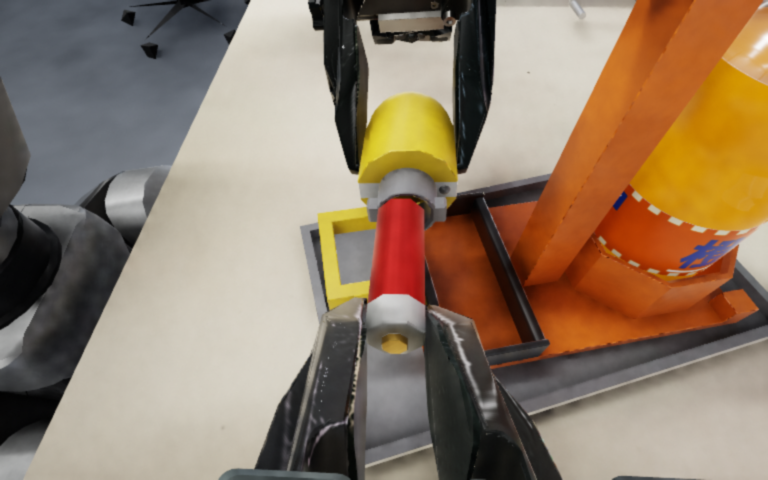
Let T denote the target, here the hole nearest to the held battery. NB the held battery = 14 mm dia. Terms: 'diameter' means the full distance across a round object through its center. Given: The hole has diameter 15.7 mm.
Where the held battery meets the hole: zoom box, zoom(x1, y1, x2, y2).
zoom(260, 140, 510, 390)
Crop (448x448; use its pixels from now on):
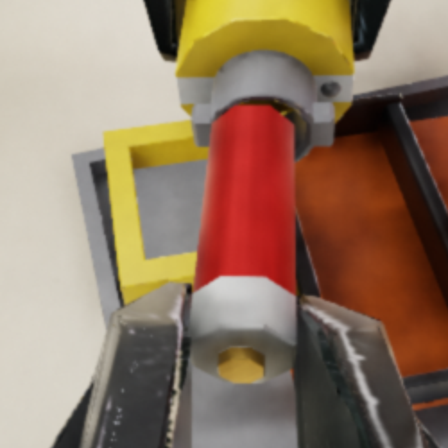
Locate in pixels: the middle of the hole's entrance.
(262, 134)
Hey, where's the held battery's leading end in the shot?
(253, 133)
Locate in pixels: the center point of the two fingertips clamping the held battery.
(240, 308)
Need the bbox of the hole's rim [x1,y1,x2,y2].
[217, 102, 307, 164]
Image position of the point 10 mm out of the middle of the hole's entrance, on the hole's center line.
(260, 176)
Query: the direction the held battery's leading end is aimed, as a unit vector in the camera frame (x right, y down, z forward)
[0.06, -0.71, 0.70]
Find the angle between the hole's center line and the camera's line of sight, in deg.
46.4°
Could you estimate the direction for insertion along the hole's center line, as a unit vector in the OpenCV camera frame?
[0.07, -0.77, 0.64]
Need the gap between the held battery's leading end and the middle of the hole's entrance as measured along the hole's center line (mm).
4.6 mm
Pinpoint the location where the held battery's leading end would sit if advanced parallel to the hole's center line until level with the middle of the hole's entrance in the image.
(254, 114)
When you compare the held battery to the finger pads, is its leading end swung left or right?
right
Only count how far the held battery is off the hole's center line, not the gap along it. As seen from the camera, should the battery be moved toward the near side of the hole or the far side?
far
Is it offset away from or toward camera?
Toward
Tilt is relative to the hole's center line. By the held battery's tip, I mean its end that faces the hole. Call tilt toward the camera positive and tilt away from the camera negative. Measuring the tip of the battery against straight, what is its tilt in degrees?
-4.7°
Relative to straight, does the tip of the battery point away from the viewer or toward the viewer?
away
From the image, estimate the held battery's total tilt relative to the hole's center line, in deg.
4.7°
